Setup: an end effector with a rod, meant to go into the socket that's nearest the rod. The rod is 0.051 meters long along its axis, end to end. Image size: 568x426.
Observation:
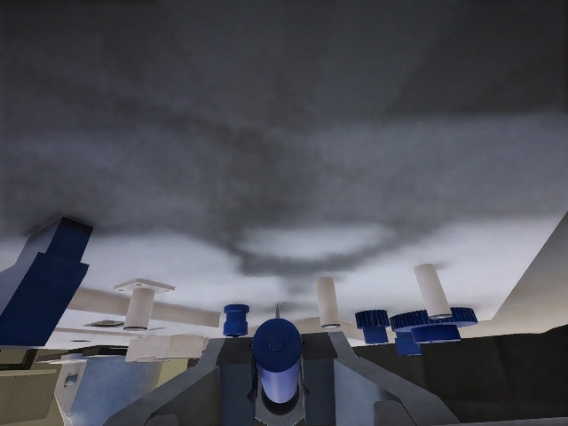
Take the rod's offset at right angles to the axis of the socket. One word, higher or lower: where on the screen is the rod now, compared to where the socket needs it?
higher
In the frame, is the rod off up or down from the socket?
up
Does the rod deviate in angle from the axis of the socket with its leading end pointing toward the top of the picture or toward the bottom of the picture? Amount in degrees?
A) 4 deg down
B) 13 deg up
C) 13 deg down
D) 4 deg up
C
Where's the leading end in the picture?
[280, 382]
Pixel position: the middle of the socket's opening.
[280, 390]
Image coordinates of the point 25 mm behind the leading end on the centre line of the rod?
[279, 366]
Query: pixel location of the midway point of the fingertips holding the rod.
[278, 353]
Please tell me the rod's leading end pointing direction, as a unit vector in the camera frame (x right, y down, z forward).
[0.01, 0.70, 0.71]
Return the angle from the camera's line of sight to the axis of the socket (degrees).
4 deg
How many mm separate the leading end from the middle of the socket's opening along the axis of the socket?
Can't tell exactly when looking along the axis: roughly 2 to 17 mm. A look from the side would settle it.
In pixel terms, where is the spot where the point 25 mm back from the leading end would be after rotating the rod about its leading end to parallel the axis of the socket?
[280, 385]
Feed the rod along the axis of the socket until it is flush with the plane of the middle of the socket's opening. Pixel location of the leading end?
[280, 380]
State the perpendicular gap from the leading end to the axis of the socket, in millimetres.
4.0 mm
